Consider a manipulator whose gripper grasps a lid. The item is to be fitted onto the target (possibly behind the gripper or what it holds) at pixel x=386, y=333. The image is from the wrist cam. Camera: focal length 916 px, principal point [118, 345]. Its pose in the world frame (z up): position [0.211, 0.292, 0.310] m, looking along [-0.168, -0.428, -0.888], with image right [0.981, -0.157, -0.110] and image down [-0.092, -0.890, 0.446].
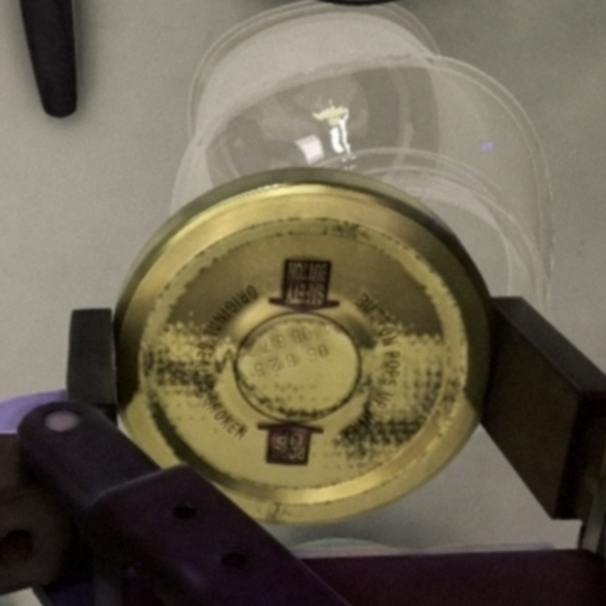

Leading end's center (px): [294, 347]
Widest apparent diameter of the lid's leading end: 375 px
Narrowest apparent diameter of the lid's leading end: 332 px
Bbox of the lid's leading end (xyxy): [113, 167, 486, 499]
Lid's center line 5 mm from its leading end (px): [297, 359]
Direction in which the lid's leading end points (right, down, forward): [0.10, -0.43, 0.90]
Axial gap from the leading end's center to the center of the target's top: 6.9 mm
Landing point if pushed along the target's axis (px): [292, 330]
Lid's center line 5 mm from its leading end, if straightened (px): [296, 359]

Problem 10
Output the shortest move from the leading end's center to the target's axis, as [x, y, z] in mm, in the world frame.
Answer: [17.0, -2.5, 0.0]

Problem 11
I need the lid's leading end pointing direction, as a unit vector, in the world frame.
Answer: [-0.02, -0.02, -1.00]

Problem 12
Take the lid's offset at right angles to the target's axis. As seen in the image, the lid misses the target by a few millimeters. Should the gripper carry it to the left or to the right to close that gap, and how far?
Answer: To the right, 16.4 mm

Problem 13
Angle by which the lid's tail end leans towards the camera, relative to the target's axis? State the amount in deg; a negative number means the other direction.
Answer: 1

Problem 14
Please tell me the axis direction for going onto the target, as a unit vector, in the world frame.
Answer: [0.00, 0.00, -1.00]
